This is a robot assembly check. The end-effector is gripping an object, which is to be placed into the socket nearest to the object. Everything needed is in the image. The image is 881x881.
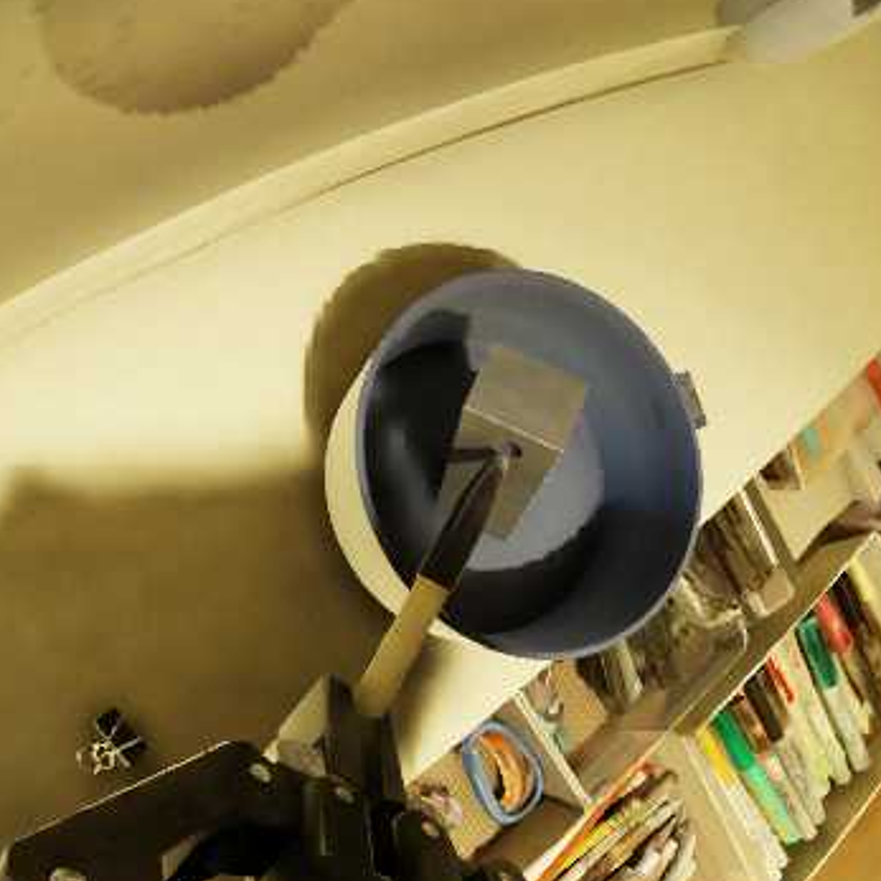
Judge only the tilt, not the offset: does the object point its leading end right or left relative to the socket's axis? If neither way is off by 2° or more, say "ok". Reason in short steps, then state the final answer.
Leading end at x=501, y=455
50 mm back along its center line: x=400, y=646
If it were straight, that would be at x=413, y=651
The difference has a component of 13.9 px left
At about 4.53 px/mm, that's 13.9 / 4.53 = 3.1 mm
Its tail end leans asin(3.1 / 50) = 4° that way, so its leading end points right
Final answer: right
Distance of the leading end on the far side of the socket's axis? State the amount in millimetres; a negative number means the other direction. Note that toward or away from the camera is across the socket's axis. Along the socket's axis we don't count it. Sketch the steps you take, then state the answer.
Leading end at x=501, y=455, socket at x=504, y=446
Gap along the axis ≈ 1.5 mm
Pushed straight in, it lands at x=504, y=449
Its miss has a component of 3.0 px to the far side
Scale that way ≈ 1.69 px/mm
Offset = 3.0 / 1.69 = 1.8 mm
Final answer: 1.8
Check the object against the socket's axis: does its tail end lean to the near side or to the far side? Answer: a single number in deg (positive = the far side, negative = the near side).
7
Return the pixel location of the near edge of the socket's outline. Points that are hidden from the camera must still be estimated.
x=507, y=439
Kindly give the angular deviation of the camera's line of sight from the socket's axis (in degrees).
67
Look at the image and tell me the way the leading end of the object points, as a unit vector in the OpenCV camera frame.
[0.47, -0.88, 0.07]
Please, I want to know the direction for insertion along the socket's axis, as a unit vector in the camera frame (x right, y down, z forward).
[0.42, -0.89, 0.19]
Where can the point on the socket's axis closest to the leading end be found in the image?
x=501, y=452
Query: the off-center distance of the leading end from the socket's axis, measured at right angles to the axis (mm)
1.8
